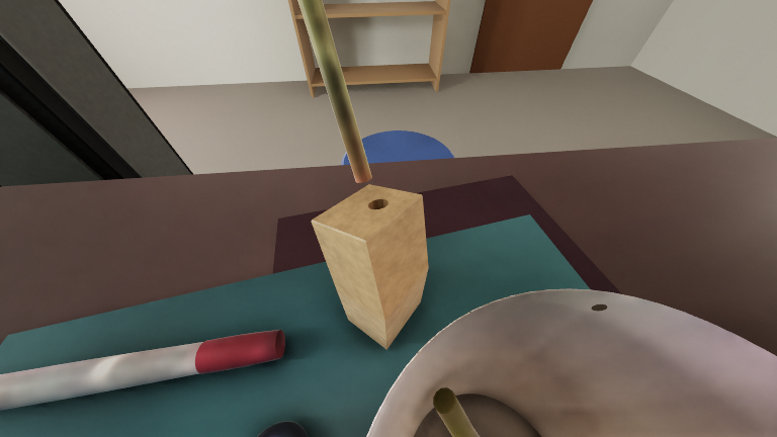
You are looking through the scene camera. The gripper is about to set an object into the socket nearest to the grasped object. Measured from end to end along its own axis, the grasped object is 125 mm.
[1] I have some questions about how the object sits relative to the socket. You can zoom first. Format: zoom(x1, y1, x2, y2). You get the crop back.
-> zoom(290, 100, 460, 270)
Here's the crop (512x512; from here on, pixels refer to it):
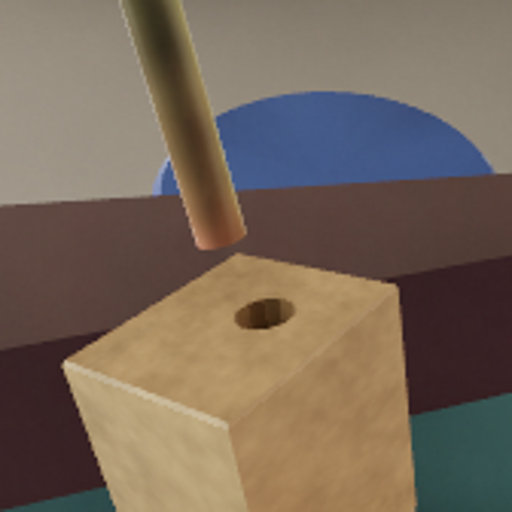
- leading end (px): (221, 238)
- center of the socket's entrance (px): (264, 313)
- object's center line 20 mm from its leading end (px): (169, 63)
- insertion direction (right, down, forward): [0.15, 0.84, 0.52]
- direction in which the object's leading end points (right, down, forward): [0.23, 0.85, 0.48]
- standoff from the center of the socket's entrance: 6 mm
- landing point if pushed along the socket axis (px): (231, 281)
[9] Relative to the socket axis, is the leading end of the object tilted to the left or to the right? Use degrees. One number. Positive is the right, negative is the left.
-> 4
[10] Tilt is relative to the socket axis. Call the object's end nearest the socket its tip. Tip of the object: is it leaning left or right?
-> Right.
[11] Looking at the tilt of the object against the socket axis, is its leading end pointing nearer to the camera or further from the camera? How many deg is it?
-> nearer, 3°
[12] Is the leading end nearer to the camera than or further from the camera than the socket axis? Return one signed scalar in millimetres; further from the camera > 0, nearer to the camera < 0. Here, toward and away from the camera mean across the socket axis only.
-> 10
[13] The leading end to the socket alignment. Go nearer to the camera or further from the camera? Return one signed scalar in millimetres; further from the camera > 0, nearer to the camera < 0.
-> -10
